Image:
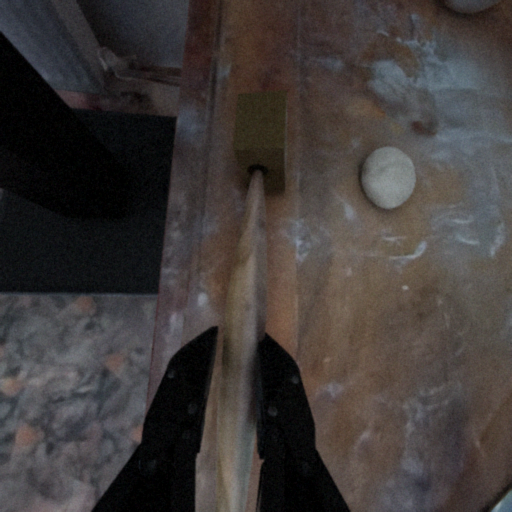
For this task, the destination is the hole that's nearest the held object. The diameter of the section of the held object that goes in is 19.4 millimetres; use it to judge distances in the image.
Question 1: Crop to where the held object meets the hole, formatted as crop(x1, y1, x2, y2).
crop(210, 140, 310, 240)
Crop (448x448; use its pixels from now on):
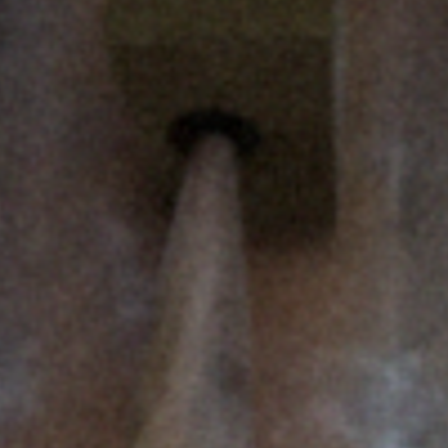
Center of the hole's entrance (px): (214, 138)
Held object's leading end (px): (214, 140)
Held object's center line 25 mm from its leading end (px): (205, 247)
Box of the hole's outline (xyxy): [165, 109, 262, 165]
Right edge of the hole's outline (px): (262, 143)
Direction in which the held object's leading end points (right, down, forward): [0.07, -0.97, 0.23]
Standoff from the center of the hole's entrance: 2.0 mm
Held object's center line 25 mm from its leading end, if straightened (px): (205, 251)
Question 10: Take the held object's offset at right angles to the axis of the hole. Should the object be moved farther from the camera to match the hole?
Yes
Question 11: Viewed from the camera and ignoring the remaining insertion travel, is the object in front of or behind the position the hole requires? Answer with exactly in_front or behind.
in_front
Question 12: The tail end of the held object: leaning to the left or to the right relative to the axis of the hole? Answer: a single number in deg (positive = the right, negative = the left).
0
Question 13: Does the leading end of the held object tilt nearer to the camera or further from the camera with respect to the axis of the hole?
Further
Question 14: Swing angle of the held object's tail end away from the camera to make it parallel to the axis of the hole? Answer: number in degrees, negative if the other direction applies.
3
